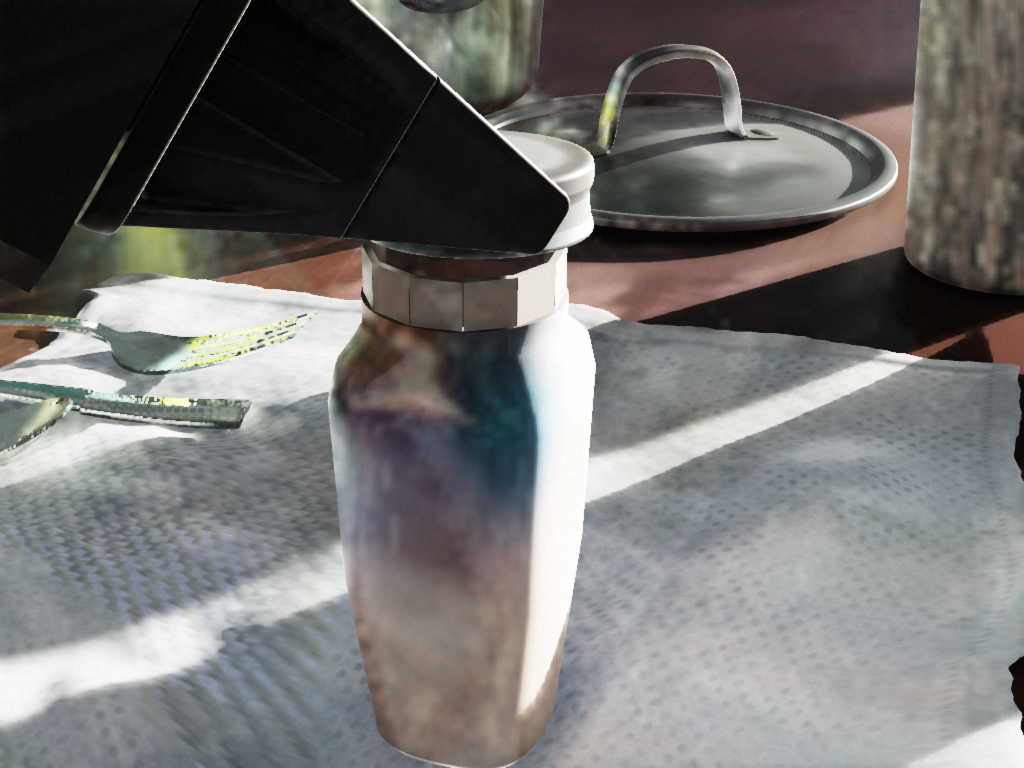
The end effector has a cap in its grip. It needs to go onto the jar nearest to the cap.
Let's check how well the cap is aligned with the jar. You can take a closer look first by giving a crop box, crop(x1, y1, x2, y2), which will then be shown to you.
crop(310, 0, 730, 420)
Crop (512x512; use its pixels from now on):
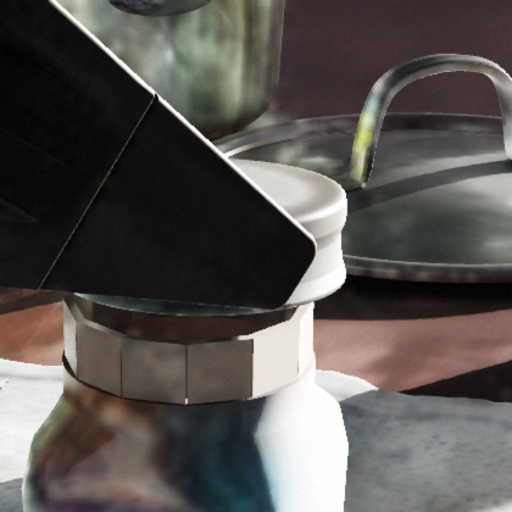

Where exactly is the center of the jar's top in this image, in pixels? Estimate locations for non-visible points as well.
(188, 298)

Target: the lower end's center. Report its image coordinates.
(201, 274)

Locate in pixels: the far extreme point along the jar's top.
(188, 257)

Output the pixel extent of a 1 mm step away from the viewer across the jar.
2.4

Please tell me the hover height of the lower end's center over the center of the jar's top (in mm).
2 mm

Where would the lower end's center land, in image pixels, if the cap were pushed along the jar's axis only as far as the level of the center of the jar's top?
(201, 287)

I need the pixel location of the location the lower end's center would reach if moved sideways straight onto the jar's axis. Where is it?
(188, 285)

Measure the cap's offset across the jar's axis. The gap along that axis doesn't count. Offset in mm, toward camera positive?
-5 mm

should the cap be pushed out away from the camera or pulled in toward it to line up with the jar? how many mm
pulled in toward the camera, 5 mm

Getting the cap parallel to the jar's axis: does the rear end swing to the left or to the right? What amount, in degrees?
0 degrees

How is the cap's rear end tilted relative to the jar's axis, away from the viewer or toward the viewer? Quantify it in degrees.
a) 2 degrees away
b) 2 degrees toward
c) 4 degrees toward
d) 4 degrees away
d

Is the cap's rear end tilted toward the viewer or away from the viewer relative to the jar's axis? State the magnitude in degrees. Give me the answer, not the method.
Away, 4 degrees
